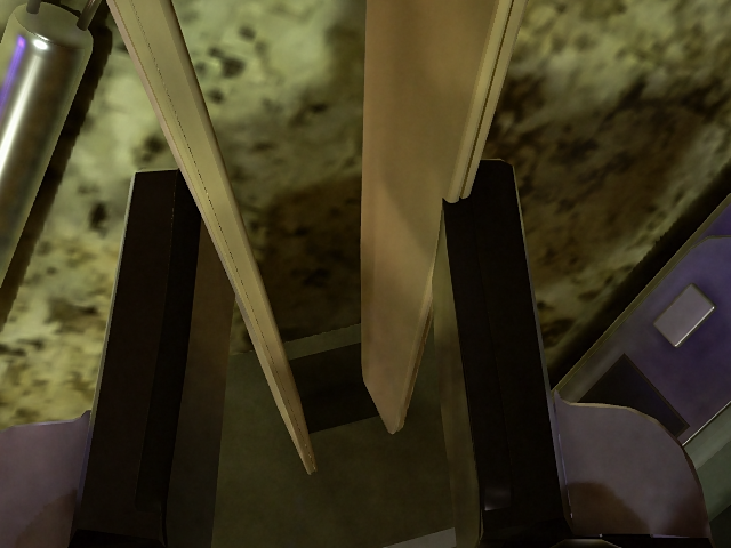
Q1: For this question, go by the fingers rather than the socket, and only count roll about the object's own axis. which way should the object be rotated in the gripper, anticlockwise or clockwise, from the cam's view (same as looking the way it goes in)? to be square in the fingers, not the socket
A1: clockwise
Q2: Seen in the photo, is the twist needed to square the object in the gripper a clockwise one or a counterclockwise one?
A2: It's a clockwise twist.
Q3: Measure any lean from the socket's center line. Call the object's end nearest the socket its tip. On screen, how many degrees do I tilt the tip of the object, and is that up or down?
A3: 4°, down
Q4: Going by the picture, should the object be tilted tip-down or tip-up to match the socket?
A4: tip-down
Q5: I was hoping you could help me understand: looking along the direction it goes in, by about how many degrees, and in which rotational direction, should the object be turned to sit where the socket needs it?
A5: 11° clockwise
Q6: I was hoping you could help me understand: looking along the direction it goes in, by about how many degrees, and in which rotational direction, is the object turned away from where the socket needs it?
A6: 11° counterclockwise
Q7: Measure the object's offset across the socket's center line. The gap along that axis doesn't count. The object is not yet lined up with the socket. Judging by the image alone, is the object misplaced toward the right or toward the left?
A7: Toward the right
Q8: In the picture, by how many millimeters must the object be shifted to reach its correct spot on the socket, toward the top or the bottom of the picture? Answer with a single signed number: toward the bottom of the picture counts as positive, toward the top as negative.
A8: -11.0 mm
